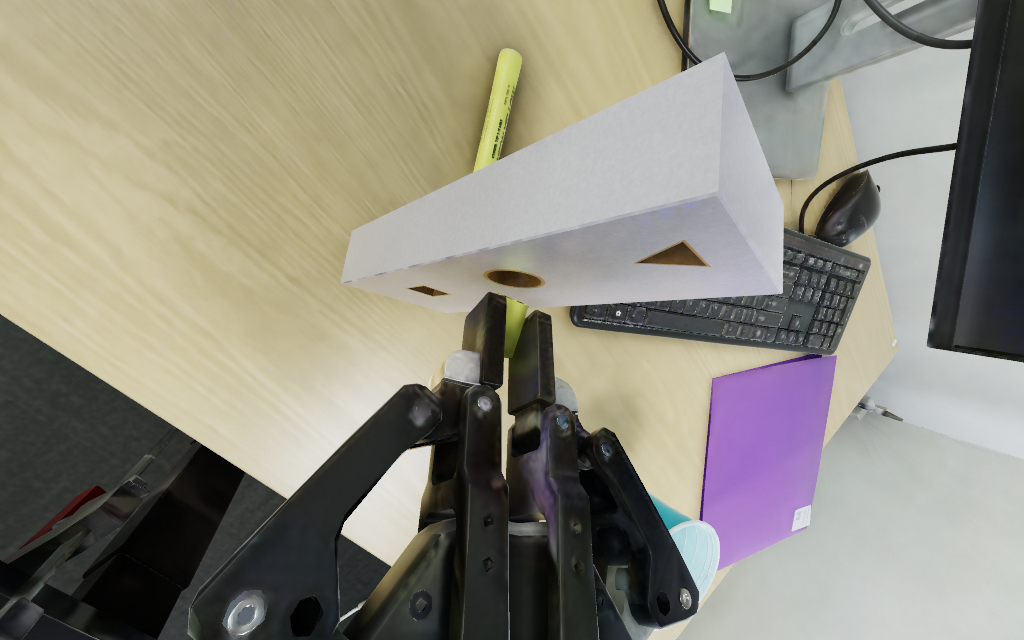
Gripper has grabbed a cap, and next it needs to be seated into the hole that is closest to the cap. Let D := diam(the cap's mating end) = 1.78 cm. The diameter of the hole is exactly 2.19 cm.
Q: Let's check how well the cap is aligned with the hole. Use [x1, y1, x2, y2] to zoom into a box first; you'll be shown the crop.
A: [460, 230, 570, 340]
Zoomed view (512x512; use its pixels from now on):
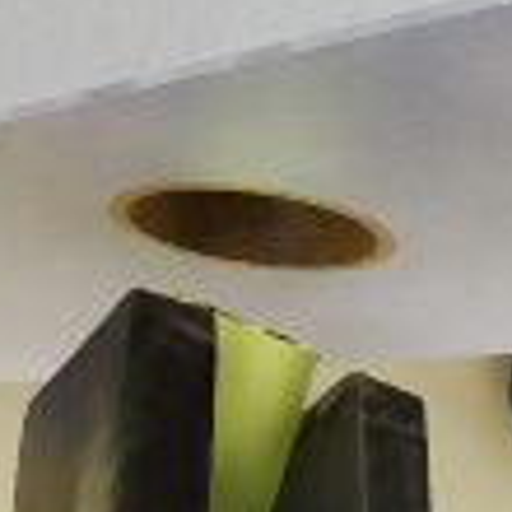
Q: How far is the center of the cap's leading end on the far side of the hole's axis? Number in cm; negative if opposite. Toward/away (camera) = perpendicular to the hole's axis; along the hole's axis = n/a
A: 0.43
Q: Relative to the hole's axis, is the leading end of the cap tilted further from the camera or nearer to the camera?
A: Nearer
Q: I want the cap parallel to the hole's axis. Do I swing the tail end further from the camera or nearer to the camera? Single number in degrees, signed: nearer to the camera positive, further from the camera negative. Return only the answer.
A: 15
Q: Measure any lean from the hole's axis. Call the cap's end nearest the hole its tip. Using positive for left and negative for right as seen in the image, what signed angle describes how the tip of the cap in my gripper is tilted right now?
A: -14°
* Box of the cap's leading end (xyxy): [165, 290, 322, 353]
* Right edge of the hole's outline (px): (379, 248)
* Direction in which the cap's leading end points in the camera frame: [0.37, -0.92, -0.10]
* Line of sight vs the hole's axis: 74°
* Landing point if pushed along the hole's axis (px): (254, 244)
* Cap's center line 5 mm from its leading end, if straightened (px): (236, 377)
